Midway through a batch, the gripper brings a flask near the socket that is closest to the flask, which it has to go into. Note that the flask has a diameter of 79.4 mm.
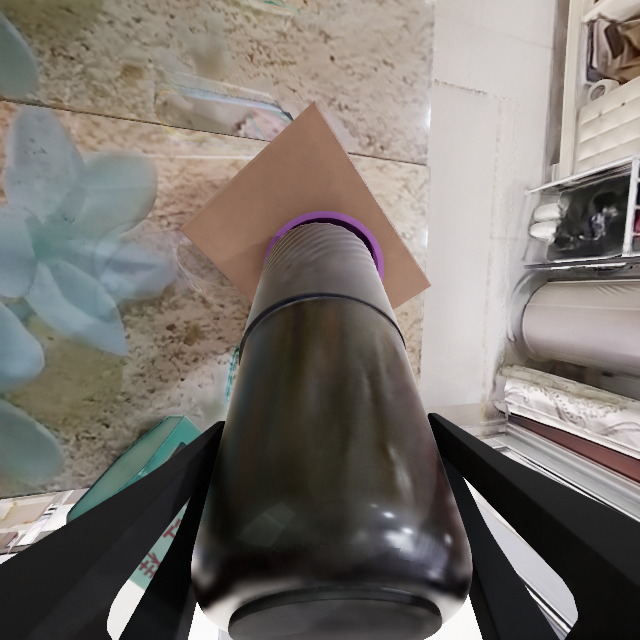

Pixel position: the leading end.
(319, 278)
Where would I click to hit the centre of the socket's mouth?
(323, 273)
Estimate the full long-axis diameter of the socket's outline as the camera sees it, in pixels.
109 px
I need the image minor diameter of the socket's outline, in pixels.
103 px
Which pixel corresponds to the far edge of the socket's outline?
(326, 321)
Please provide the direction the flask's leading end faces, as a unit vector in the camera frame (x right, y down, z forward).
[-0.02, -0.55, 0.84]
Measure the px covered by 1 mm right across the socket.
1.3
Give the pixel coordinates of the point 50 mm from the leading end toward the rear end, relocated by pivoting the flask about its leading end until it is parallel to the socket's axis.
(320, 310)
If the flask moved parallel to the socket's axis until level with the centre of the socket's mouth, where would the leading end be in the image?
(319, 274)
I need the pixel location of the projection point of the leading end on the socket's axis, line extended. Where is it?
(324, 278)
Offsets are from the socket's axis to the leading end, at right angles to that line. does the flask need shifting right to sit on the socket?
yes
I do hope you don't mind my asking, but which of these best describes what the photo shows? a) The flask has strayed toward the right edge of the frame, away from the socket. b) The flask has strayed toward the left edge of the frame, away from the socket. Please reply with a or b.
b
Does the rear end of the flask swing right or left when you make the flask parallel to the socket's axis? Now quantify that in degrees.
0°
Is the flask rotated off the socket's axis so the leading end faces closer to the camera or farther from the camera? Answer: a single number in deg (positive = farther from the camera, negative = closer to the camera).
-4
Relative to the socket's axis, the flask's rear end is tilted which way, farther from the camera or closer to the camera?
Farther
